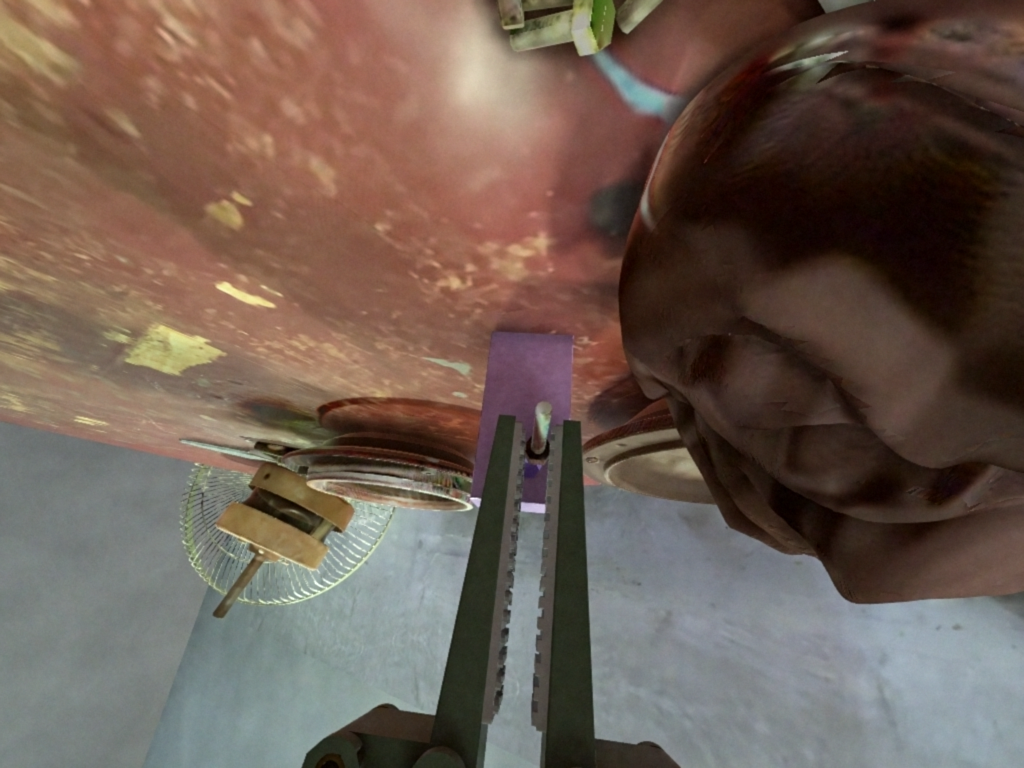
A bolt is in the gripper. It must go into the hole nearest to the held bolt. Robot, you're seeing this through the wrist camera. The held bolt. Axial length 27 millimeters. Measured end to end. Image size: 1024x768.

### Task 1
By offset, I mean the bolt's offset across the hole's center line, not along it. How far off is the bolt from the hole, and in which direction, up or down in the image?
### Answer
2 mm down

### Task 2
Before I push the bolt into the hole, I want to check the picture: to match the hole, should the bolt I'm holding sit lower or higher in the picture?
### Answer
higher

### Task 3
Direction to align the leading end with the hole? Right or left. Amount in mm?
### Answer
4 mm left

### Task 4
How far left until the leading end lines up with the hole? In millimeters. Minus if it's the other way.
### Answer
4

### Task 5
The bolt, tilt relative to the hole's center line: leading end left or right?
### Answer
Left

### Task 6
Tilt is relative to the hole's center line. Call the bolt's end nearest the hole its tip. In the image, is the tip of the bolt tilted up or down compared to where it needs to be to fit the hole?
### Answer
down

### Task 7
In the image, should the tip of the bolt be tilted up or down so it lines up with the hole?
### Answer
up
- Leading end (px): [537, 453]
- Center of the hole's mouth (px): [527, 465]
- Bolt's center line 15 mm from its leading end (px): [539, 429]
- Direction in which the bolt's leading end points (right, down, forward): [0.01, 0.57, 0.82]
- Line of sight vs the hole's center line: 13.2°
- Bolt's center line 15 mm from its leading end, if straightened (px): [536, 439]
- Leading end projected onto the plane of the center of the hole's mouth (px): [537, 471]
